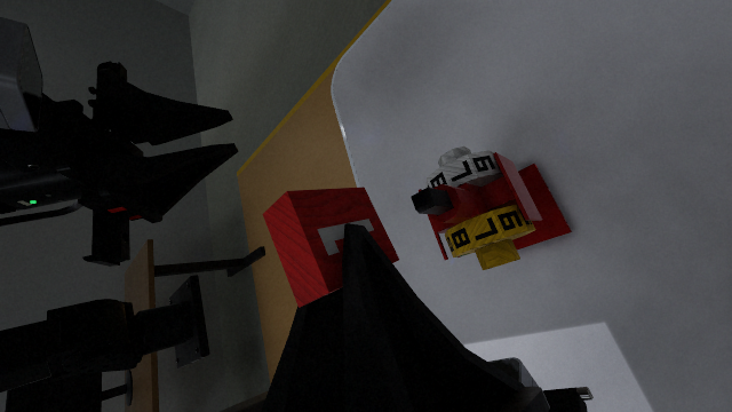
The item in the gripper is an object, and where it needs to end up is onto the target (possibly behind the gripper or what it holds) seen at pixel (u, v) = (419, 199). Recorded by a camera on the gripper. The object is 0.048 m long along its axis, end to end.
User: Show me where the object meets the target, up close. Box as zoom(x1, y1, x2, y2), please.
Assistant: zoom(280, 140, 430, 290)
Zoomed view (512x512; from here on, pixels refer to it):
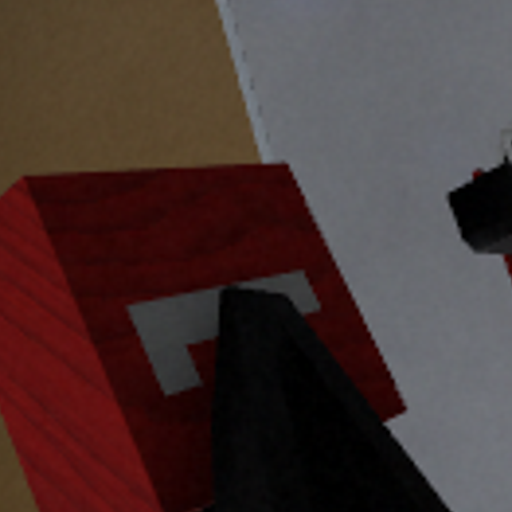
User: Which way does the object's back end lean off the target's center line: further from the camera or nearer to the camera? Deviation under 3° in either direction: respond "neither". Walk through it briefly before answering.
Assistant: Leading end at (301, 309)
30 mm back along its center line: (158, 346)
If it were straight, that would be at (141, 312)
The difference has a component of 16.5 px nearer to the camera
At about 5.14 px/mm, that's 16.5 / 5.14 = 3.2 mm
Its back end leans asin(3.2 / 30) = 6° that way, so its leading end points further from the camera
Final answer: Nearer
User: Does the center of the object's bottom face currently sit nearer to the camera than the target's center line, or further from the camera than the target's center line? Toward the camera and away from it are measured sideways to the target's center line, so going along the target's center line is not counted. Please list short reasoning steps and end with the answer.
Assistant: Leading end at (301, 309), target at (474, 205)
Gap along the axis ≈ 35.8 mm
Pushed straight on, it lands at (437, 307)
Its miss has a component of 31.7 px further from the camera
Scale that way ≈ 4.9 px/mm
Offset = 31.7 / 4.9 = 6.5 mm
Final answer: Further
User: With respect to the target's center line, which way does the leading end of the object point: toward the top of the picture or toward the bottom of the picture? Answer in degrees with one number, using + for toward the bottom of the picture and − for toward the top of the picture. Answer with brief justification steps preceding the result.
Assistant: Leading end at (301, 309)
30 mm back along its center line: (158, 346)
If it were straight, that would be at (141, 312)
The difference has a component of 31.7 px toward the bottom of the picture
At about 8.03 px/mm, that's 31.7 / 8.03 = 3.9 mm
Its back end leans asin(3.9 / 30) = 7° that way, so its leading end points toward the top of the picture
Final answer: -7
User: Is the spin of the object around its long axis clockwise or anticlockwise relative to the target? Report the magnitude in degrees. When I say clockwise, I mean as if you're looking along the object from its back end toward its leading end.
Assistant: Anticlockwise, 8°
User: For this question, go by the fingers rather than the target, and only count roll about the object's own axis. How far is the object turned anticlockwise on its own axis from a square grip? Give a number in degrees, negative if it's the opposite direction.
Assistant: 0
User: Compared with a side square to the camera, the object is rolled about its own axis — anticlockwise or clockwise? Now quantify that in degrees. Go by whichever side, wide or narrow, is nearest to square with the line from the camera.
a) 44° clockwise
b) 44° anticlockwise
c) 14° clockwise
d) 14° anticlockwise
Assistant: d
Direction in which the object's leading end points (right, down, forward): [0.60, -0.08, 0.80]
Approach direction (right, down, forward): [0.68, 0.05, 0.73]
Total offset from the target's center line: 19.1 mm
